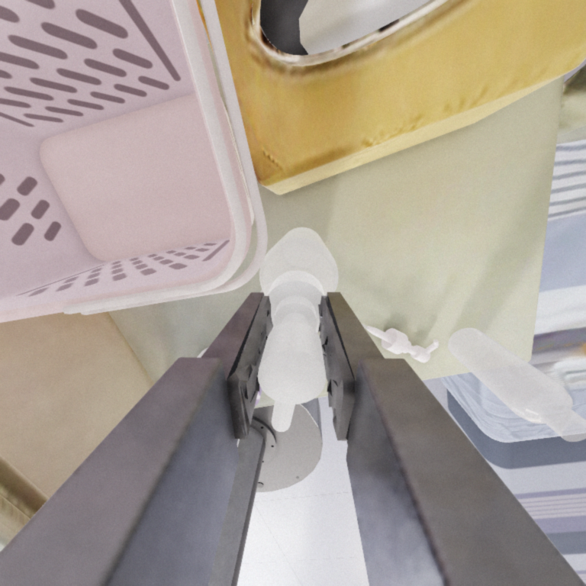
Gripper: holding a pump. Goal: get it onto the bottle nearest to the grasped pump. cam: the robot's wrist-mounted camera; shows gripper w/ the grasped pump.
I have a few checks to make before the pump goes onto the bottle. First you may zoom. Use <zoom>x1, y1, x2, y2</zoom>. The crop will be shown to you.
<zoom>190, 220, 410, 440</zoom>
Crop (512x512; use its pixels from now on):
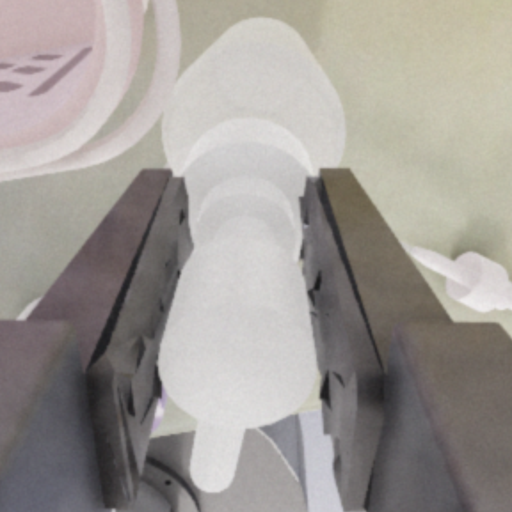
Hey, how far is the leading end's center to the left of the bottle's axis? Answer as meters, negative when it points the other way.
-0.0001
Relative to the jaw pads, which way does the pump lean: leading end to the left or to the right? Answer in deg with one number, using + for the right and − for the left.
1
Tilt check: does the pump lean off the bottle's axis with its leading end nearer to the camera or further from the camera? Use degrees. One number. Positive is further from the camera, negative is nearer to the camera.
-2
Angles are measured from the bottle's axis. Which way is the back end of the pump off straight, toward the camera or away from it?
Away from the camera, by 2°.
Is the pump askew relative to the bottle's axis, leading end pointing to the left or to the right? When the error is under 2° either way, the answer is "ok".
ok
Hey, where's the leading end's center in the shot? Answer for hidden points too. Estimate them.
[248, 179]
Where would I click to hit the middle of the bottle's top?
[251, 152]
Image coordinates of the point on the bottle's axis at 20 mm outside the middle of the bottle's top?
[247, 185]
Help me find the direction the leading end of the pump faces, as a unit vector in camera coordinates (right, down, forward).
[0.05, -0.38, 0.92]
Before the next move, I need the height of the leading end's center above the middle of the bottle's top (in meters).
0.0155 m
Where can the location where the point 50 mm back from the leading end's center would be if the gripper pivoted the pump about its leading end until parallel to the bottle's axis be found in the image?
[227, 364]
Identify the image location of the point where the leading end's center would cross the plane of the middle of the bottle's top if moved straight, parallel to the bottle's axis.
[251, 153]
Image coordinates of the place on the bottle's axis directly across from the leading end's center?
[248, 177]
